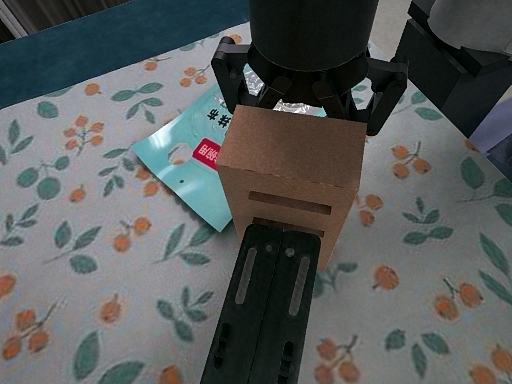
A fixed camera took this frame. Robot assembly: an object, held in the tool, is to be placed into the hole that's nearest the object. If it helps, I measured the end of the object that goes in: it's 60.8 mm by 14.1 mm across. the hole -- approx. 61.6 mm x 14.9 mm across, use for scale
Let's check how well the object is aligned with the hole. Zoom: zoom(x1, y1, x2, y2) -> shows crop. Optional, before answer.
zoom(180, 160, 400, 380)
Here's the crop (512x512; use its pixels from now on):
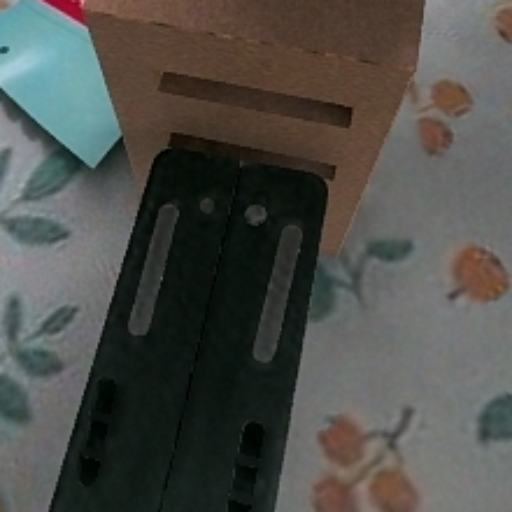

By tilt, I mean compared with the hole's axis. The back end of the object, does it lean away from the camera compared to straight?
No

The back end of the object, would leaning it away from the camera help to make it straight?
Yes

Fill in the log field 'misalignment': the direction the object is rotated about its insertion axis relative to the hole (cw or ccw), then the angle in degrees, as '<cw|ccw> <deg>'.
ccw 4

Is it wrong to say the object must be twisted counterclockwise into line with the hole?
Yes

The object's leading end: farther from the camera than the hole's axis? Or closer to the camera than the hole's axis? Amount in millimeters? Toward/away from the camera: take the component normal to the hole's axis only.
closer, 2.4 mm

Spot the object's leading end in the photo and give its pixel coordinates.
(243, 168)

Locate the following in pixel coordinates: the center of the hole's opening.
(248, 155)

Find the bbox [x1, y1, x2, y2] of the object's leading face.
[165, 145, 322, 190]

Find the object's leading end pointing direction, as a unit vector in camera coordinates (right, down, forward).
[0.25, -0.84, 0.48]

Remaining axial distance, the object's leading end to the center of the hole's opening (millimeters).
6.0 mm

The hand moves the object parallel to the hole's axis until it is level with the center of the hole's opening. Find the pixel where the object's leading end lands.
(246, 152)
